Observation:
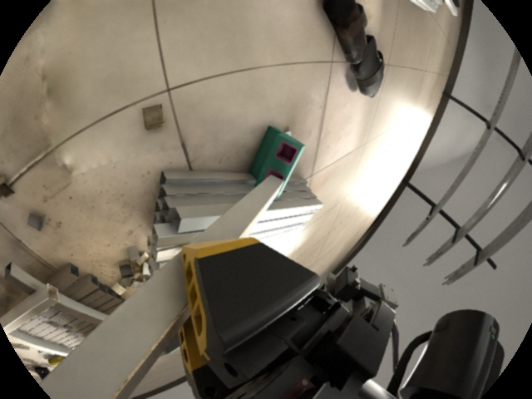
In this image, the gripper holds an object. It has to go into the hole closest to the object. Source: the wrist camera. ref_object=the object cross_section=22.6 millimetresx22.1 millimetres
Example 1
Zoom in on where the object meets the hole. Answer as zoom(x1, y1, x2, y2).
zoom(210, 150, 310, 250)
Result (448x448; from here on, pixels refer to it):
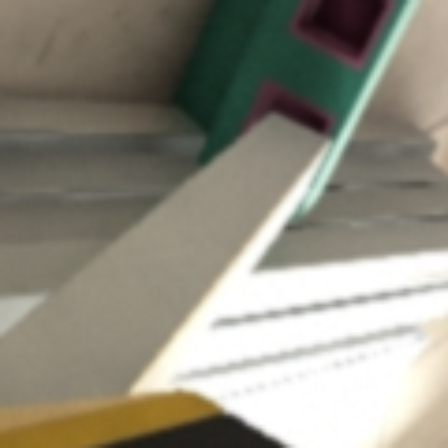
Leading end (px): x=288, y=153
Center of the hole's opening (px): x=284, y=132
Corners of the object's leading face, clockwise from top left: x=271, y=110, x=332, y=139, x=305, y=195, x=246, y=166
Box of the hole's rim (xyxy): [242, 87, 328, 176]
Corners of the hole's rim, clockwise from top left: x=268, y=87, x=328, y=120, x=300, y=176, x=242, y=143
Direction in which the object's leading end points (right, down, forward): [0.25, -0.31, 0.92]
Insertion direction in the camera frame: [0.36, -0.32, 0.87]

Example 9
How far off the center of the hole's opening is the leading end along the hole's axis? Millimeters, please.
Hard to tell at this size: probably 5 to 38 mm. A closer look would settle it.
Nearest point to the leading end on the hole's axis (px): x=274, y=139
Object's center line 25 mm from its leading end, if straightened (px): x=262, y=173
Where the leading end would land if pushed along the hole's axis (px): x=298, y=145

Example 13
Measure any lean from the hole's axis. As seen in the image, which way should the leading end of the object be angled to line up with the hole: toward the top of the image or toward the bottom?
top

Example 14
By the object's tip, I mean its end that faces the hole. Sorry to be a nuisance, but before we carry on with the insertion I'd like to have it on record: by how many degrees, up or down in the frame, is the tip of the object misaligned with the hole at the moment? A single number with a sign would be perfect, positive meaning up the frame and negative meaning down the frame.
-2°

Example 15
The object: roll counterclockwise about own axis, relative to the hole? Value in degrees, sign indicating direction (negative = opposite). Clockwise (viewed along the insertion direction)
2

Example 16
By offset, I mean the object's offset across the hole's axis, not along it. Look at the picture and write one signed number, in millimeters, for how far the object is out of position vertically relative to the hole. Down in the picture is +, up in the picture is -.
+4.3 mm

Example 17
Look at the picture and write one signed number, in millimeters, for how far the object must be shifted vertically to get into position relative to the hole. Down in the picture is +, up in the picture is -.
-4.3 mm
